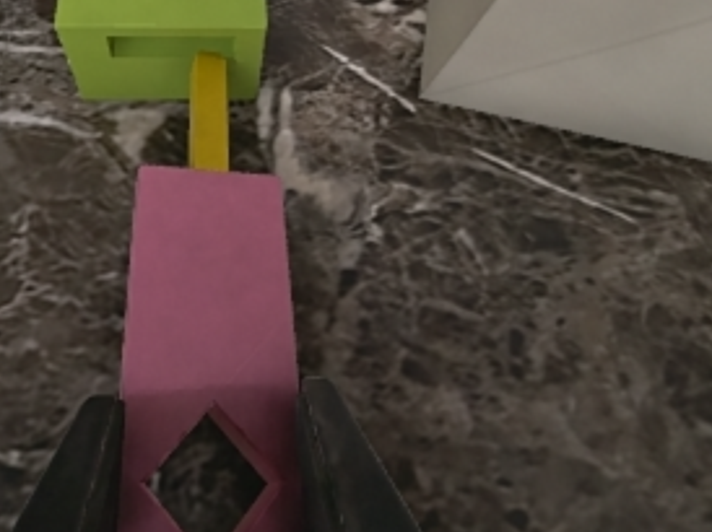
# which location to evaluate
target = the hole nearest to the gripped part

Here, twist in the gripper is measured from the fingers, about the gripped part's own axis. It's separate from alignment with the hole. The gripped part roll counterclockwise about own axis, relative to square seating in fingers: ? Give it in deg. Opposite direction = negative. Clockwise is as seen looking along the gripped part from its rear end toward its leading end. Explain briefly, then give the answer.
Across its leading end, its midline runs from [195, 55] to [220, 58]
Square in the fingers, that would run from [195, 57] to [220, 56]
So it's rolled about 12° clockwise
Answer: -12

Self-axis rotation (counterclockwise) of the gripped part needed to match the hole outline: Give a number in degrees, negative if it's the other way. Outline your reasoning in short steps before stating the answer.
Across its leading end, its midline runs from [195, 55] to [220, 58]
Matched to the hole, that would run from [195, 56] to [220, 56]
So it's rolled about 11° clockwise
Answer: 11

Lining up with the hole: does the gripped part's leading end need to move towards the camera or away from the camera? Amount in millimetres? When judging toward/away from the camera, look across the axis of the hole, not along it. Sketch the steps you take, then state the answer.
Leading end at [207, 56], hole at [172, 47]
Gap along the axis ≈ 0.8 mm
Pushed straight in, it lands at [207, 53]
Its miss has a component of 5.6 px away from the camera
Scale that way ≈ 2.38 px/mm
Offset = 5.6 / 2.38 = 2.4 mm
Answer: towards, 2.4 mm

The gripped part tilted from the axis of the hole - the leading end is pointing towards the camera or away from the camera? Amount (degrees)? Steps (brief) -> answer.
If it were straight, the gripped part would be seen about 57° from end-on
It's seen about 52° from end-on
Its rear end leans 57 - 52 = 5° towards the camera, so its leading end points away from the camera
Answer: away, 5°

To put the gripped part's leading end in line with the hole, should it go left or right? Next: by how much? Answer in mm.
left, 8.1 mm

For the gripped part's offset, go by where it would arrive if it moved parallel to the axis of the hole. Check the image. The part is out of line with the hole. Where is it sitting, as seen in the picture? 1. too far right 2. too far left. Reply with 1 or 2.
1
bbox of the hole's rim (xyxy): [105, 36, 236, 58]
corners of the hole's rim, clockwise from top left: [105, 36], [236, 36], [235, 58], [111, 57]
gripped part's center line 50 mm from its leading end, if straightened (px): [207, 281]
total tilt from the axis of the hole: 6°
